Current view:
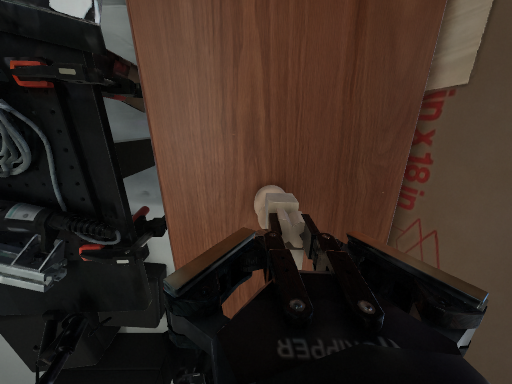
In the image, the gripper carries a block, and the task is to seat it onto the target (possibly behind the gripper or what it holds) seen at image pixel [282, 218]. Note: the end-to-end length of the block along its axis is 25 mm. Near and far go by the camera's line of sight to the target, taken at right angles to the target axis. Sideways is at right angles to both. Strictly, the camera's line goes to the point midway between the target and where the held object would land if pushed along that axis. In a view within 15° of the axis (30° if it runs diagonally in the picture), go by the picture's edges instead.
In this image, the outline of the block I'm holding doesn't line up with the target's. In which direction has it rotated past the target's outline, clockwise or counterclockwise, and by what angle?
Clockwise, 6°.
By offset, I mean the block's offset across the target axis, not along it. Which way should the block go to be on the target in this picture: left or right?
left
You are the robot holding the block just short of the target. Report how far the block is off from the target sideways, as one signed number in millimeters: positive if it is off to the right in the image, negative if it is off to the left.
+2.8 mm
